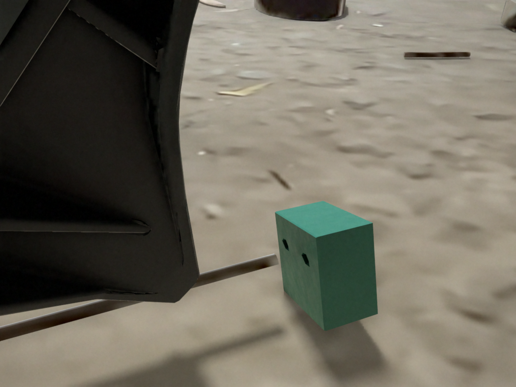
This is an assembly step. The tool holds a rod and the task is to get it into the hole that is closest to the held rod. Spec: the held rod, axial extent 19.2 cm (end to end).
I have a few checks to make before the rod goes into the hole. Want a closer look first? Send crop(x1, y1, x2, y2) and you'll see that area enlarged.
crop(170, 200, 330, 360)
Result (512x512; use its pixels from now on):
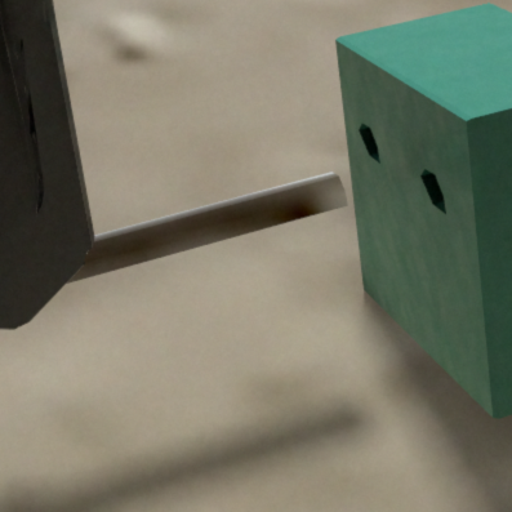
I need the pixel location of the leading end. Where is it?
x=339, y=188
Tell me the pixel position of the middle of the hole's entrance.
x=368, y=140
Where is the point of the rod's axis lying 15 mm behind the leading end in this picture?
x=203, y=225
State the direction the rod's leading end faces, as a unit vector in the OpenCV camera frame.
[0.93, -0.20, 0.30]
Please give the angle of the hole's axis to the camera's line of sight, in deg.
70.0
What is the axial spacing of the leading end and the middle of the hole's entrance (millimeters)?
6
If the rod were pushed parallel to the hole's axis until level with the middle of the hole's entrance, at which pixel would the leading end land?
x=387, y=175
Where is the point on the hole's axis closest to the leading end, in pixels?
x=321, y=152
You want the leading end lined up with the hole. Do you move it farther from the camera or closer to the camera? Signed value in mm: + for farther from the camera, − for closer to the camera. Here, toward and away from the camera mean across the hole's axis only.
3
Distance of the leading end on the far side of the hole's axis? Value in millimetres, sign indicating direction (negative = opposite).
-3
